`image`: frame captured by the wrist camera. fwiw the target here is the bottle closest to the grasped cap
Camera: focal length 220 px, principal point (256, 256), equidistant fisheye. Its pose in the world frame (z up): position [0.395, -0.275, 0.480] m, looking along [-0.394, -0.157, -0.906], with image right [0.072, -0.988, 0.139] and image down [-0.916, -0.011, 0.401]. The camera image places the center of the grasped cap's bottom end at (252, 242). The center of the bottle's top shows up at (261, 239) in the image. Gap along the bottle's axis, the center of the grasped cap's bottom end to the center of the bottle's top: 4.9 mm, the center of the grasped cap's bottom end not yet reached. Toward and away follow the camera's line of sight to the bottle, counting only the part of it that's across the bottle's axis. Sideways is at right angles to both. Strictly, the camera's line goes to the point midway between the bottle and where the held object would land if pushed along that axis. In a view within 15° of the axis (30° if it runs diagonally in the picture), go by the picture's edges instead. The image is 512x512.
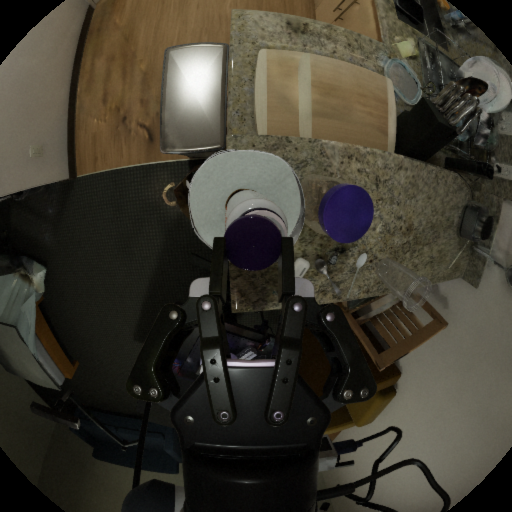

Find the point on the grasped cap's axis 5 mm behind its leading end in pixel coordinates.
(252, 245)
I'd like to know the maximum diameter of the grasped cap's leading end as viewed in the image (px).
59
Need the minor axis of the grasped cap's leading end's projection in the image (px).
53
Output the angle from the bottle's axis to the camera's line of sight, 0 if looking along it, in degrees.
21.7
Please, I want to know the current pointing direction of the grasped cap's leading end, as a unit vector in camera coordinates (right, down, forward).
[-0.01, -0.46, 0.89]
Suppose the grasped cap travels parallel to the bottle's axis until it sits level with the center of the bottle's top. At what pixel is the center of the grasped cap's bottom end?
(251, 239)
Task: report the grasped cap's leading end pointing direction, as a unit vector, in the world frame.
[0.07, -0.13, -0.99]
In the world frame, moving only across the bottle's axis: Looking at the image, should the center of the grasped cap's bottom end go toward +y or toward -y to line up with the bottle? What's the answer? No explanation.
-y
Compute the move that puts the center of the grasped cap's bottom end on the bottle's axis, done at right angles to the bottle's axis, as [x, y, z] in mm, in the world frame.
[0.5, -6.7, 0.0]
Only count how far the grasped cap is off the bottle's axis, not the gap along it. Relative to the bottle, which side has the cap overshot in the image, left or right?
Left
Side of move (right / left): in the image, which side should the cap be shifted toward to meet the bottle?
Right
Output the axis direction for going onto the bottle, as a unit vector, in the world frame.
[0.00, 0.00, -1.00]
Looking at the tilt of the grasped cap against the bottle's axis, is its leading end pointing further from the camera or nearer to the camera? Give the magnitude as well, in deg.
0.6° nearer
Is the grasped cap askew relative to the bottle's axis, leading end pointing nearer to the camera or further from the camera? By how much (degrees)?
0.6° nearer
